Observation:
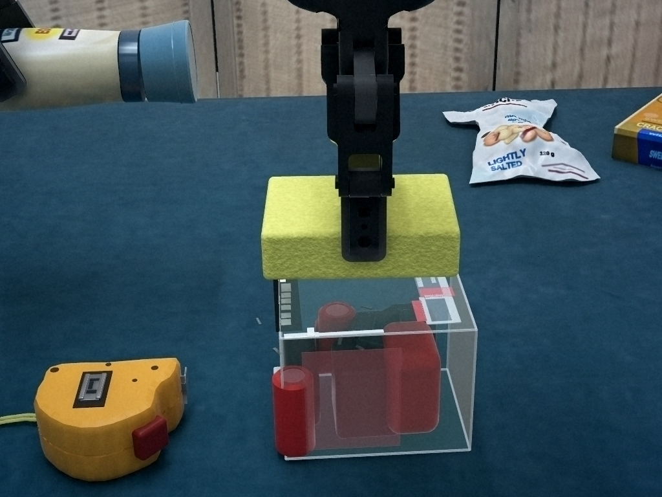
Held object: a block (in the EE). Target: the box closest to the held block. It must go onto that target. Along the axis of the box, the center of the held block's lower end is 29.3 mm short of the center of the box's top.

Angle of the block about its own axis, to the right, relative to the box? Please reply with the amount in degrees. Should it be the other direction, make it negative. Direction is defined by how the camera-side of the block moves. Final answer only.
-4

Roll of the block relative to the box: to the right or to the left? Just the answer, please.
left

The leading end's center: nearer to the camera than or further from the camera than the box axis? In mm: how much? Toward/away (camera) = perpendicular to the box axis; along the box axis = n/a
1 mm nearer

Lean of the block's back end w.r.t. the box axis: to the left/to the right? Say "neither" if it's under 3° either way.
neither

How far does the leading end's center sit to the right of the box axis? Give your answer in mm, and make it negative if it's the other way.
-5

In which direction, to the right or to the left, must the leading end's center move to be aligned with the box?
right

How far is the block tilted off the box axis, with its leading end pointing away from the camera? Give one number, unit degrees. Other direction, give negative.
+1

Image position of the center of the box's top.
(369, 294)

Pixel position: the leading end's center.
(359, 247)

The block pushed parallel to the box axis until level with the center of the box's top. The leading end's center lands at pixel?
(359, 295)

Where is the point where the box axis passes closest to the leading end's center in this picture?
(369, 246)
